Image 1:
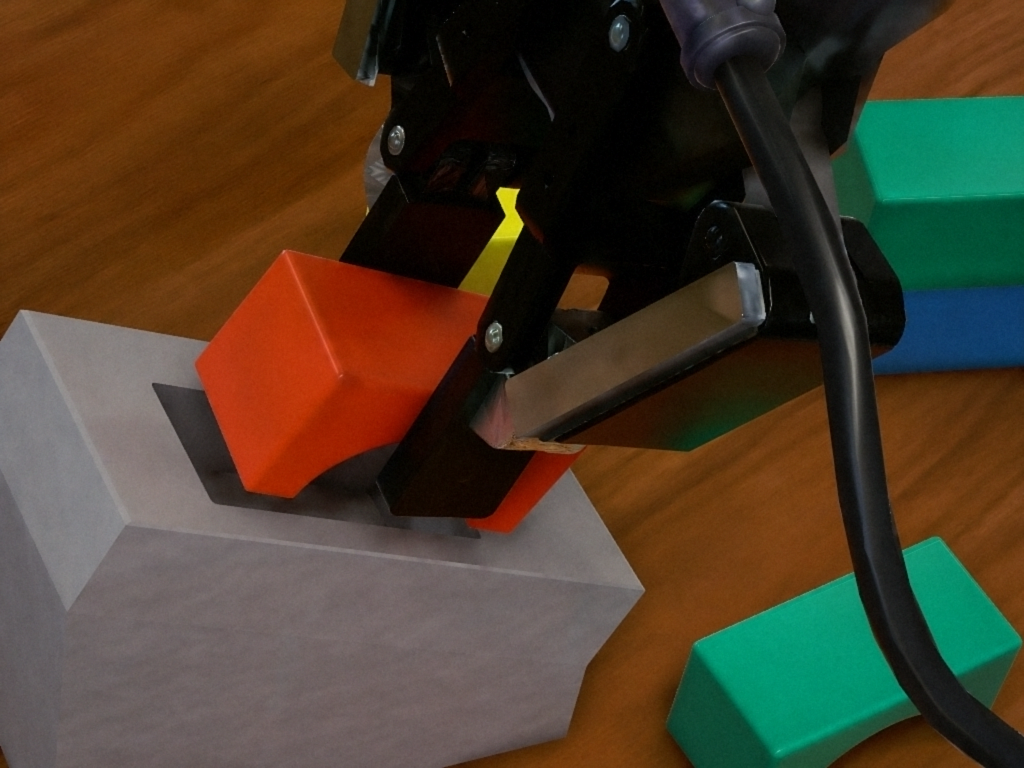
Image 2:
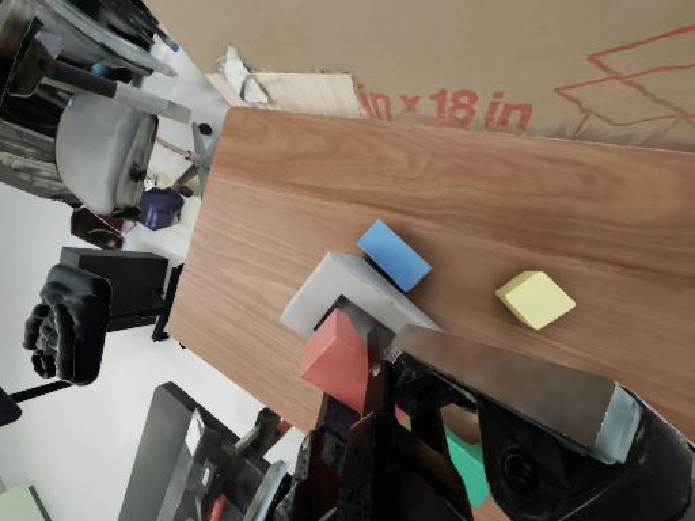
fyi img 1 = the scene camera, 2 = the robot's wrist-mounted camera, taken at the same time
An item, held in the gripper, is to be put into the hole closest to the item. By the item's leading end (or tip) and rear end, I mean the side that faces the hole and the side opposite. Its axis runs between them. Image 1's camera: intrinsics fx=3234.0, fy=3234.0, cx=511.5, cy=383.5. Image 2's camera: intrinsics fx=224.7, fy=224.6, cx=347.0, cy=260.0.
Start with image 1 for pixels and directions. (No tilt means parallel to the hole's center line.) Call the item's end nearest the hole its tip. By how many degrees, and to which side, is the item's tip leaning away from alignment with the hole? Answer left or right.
5 degrees, left

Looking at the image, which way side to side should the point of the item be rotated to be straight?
Right

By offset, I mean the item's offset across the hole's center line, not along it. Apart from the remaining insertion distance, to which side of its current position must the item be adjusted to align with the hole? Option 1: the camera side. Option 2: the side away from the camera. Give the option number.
2

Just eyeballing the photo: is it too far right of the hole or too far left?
It's too far right.

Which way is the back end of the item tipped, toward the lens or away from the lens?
Toward the lens

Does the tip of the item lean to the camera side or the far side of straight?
It leans to the far side, by 3°.
